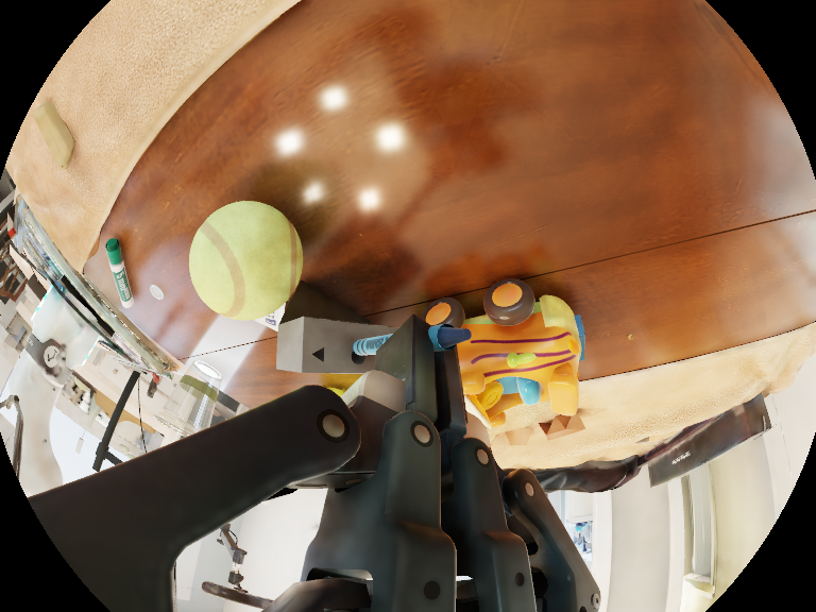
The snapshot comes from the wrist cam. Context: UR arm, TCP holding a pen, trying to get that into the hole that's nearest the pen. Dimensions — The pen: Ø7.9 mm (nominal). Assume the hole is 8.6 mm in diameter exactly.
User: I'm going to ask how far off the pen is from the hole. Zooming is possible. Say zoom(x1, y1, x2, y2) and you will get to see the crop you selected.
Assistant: zoom(310, 290, 420, 400)
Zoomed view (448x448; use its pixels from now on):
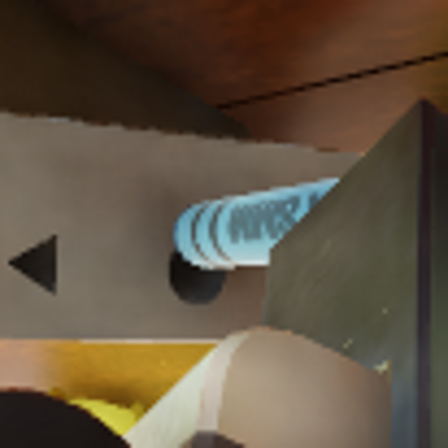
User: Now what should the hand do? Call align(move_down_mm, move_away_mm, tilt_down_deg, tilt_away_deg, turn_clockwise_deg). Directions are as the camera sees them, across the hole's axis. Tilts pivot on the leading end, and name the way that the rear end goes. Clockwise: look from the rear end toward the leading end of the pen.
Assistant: align(4.5, 1.4, 0, 11, 0)
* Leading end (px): (200, 235)
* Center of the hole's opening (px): (197, 271)
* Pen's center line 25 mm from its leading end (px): (283, 226)
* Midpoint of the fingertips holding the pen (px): (429, 224)
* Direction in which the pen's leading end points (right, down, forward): [-0.50, 0.17, 0.85]
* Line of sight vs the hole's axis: 31°
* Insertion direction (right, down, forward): [-0.65, 0.15, 0.74]
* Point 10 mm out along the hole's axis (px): (240, 270)
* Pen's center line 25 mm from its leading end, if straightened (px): (321, 227)
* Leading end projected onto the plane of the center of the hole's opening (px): (186, 236)
